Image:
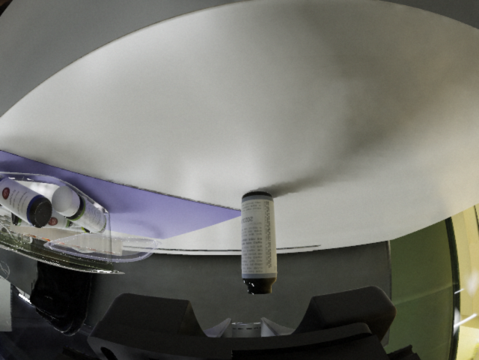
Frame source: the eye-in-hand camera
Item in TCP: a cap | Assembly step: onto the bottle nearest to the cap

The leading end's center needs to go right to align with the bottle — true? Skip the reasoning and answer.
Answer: Yes

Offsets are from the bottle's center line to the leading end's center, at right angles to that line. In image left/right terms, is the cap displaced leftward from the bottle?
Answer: Yes

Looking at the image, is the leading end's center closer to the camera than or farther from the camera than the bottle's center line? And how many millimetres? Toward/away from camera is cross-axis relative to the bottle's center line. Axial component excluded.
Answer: Can't tell exactly from this view: probably between 6.0 mm closer and 21.0 mm farther. I'd look again from closer, or from another side.

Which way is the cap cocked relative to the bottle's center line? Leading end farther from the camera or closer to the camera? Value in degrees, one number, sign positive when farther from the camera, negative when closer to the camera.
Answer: +11

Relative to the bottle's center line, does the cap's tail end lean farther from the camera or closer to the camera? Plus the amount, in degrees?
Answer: 11° closer
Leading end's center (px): (246, 323)
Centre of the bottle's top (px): (259, 292)
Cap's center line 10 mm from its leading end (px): (246, 336)
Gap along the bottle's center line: 23.8 mm
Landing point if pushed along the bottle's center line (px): (246, 292)
